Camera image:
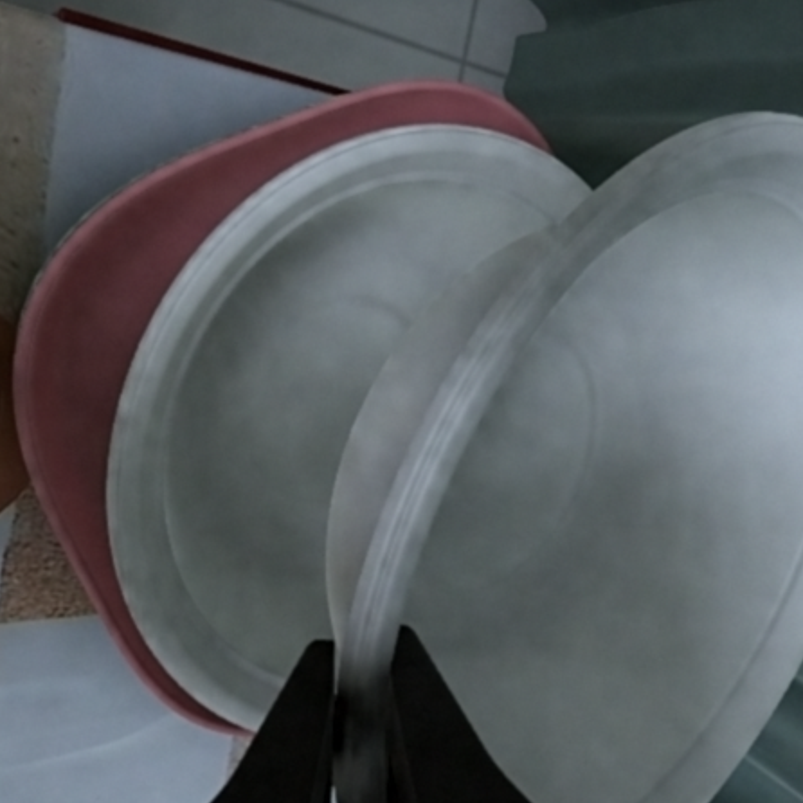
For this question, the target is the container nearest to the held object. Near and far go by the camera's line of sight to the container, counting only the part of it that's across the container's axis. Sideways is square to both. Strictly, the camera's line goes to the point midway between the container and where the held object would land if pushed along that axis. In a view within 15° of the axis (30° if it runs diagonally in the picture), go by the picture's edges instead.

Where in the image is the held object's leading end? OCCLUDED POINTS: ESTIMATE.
[498, 459]
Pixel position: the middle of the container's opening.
[437, 457]
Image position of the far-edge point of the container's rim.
[604, 546]
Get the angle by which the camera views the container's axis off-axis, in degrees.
41 deg
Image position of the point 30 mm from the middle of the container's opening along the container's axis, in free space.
[530, 510]
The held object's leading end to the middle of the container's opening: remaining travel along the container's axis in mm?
17.4 mm
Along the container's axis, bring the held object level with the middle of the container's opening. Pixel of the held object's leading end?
[447, 432]
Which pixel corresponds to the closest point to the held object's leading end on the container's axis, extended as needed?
[488, 486]
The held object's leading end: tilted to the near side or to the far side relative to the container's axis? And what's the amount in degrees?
Near side, 9 deg
